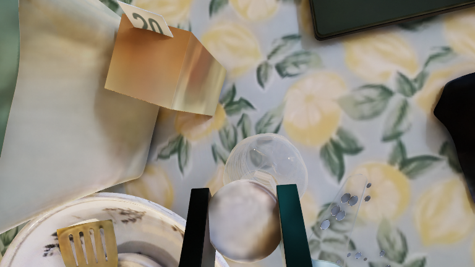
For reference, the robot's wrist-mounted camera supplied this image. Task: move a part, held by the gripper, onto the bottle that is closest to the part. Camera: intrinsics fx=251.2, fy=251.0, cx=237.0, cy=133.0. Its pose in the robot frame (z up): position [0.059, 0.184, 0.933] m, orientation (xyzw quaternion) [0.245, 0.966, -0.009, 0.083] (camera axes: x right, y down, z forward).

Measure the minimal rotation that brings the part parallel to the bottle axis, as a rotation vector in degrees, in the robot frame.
[-5, 8, 0]
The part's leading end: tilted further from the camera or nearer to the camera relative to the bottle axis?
further
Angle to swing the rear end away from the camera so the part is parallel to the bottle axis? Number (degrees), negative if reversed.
9.4
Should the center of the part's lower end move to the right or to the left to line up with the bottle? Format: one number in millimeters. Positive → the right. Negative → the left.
1.7
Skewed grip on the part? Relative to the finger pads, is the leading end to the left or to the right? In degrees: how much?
0.1 degrees left
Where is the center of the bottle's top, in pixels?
(256, 196)
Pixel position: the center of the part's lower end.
(246, 214)
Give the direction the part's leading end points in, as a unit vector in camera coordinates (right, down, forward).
[0.09, 0.12, 0.99]
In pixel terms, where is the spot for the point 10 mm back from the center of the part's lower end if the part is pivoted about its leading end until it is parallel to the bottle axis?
(242, 223)
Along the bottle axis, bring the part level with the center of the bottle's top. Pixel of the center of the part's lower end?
(253, 195)
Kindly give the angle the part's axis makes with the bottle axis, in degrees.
9.5
